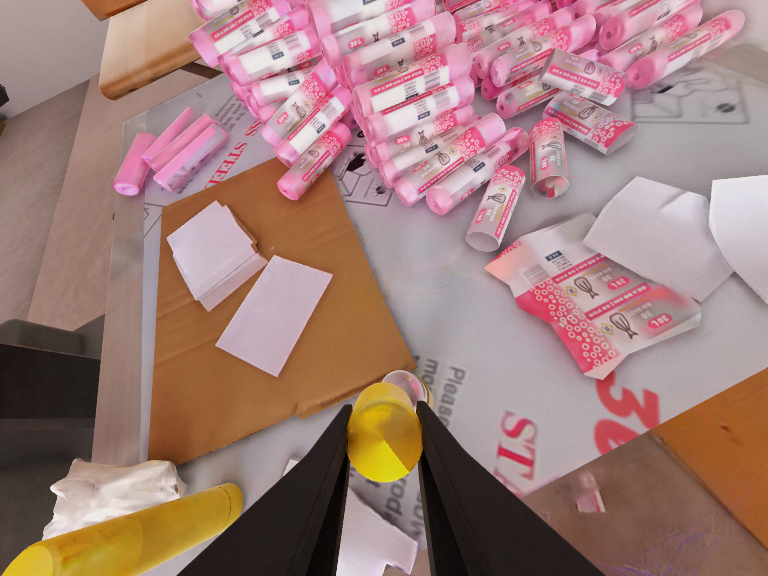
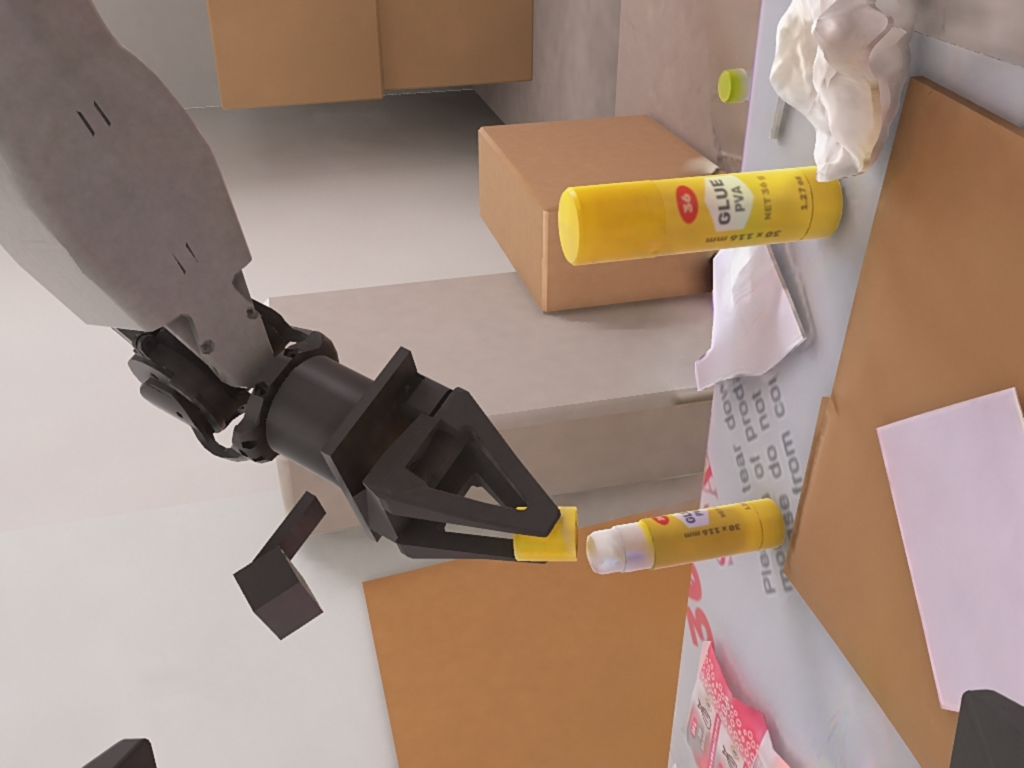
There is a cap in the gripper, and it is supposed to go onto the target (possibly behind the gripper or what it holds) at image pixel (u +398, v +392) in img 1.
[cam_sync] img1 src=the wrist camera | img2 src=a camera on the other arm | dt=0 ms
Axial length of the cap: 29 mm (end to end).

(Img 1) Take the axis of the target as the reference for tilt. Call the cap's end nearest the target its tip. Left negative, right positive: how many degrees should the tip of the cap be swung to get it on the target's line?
12°
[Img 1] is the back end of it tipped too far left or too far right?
right
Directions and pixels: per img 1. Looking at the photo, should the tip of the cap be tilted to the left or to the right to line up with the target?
To the right.
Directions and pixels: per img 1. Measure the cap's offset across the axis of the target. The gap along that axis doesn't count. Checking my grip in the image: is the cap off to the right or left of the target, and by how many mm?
Left, 6.0 mm
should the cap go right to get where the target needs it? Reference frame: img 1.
yes
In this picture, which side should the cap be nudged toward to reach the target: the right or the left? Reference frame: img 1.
It should be nudged toward the right.
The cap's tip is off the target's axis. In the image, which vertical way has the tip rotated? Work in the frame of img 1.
Up
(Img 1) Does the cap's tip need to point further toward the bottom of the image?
Yes
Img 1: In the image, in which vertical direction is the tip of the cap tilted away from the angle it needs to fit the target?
Up
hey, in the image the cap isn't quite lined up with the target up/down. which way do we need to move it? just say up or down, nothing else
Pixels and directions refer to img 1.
up
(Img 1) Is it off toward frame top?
No
